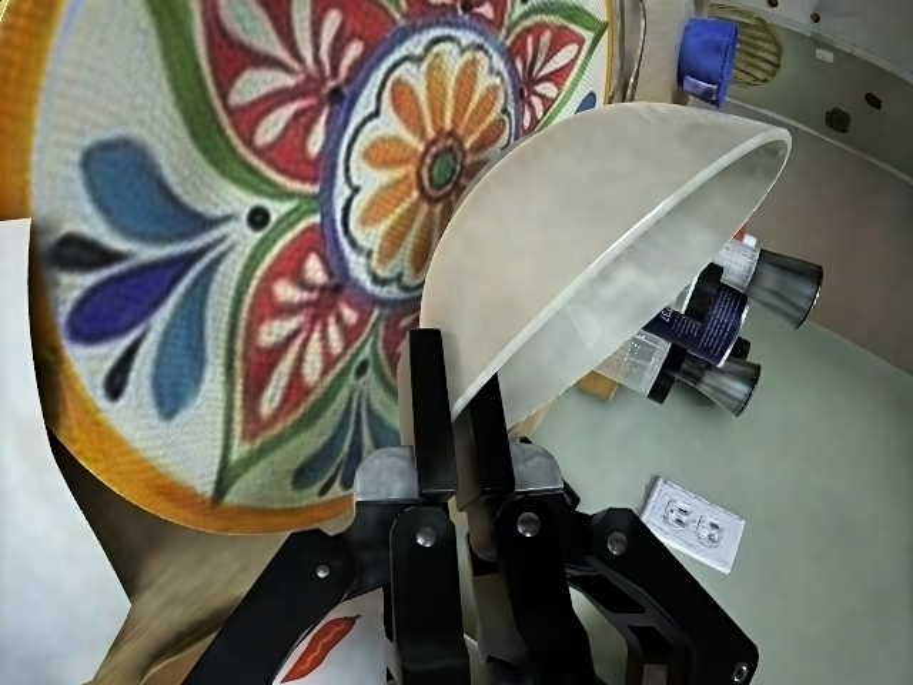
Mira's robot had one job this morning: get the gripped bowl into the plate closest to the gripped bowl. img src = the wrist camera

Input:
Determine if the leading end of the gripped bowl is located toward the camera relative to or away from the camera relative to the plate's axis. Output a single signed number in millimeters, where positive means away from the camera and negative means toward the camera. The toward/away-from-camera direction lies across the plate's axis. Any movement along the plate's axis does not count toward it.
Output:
14

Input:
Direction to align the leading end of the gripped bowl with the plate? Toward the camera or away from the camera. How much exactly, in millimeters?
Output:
Toward, 14 mm

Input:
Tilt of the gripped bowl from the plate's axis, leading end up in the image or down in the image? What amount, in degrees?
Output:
Up, 25°

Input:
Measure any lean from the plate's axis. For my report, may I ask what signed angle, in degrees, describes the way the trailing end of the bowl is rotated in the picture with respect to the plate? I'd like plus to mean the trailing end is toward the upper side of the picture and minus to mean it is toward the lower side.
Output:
-25°

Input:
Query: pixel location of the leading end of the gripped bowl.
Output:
(520, 196)

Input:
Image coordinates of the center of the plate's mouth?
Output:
(466, 180)

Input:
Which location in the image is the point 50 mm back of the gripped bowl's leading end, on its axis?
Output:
(620, 306)

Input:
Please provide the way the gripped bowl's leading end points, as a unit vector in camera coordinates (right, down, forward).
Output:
[-0.57, -0.77, 0.30]

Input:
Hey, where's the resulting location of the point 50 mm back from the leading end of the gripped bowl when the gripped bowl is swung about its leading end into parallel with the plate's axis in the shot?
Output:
(660, 247)

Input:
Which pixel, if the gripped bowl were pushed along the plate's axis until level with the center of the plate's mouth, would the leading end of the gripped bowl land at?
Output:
(486, 185)
